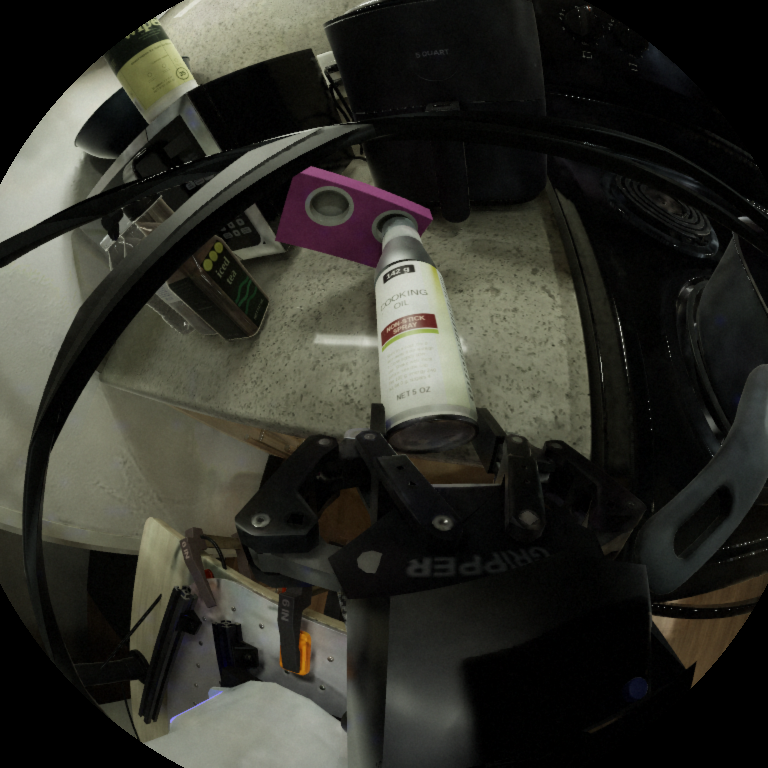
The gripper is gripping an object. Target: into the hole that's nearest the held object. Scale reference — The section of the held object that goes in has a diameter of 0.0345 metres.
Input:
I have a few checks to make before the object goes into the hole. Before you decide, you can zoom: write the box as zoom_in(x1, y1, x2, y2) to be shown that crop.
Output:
zoom_in(320, 170, 480, 330)
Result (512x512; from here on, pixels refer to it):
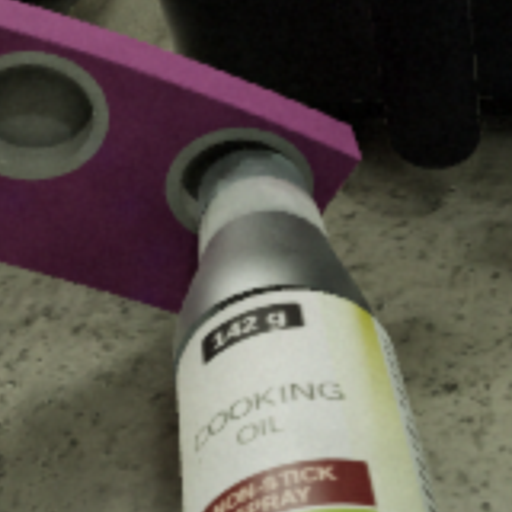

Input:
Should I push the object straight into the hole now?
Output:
No. Tilt the object's back end 3.8° away from the viewer, pivoting on its leading end. Shift the object 3.7 mm to the left and 1.6 mm toward the viewer. Then slide it straight in.

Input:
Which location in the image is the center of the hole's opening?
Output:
[239, 188]

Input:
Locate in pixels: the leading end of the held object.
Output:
[252, 193]

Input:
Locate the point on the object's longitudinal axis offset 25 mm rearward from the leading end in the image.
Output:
[260, 234]

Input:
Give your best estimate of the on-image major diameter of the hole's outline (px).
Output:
120

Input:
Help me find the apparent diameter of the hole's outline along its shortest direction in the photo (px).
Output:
94

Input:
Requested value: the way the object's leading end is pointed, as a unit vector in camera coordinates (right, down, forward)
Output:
[-0.05, -0.86, 0.51]

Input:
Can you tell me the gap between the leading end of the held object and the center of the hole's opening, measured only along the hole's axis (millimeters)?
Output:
1.2

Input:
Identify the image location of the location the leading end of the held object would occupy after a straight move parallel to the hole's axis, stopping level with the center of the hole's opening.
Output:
[252, 191]
